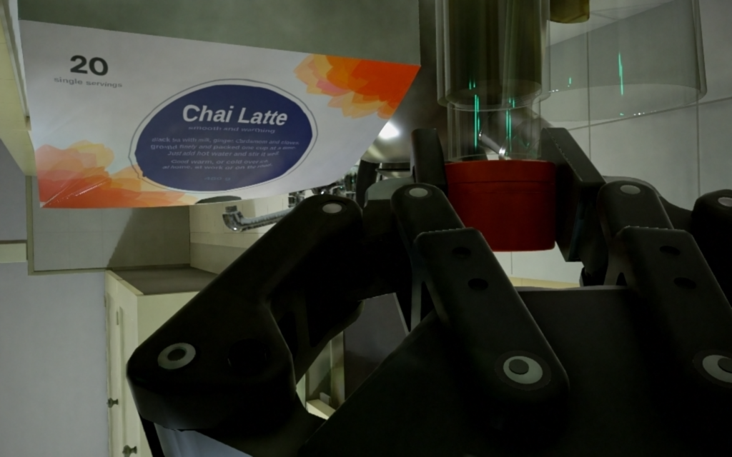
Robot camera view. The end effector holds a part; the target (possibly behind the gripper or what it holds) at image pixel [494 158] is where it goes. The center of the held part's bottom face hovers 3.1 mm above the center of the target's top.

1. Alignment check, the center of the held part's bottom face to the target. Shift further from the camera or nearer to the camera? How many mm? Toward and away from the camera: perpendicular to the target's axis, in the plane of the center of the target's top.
Hard to tell from this view: somewhere between 3.0 mm further and 15.0 mm further. I'd look again from closer, or from another side.

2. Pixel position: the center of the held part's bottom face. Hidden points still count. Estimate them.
[493, 165]

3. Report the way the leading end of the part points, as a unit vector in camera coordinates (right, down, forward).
[-0.01, -1.00, -0.01]

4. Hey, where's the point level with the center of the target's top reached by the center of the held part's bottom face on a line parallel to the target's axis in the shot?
[493, 154]

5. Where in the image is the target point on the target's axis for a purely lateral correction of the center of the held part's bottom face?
[494, 169]
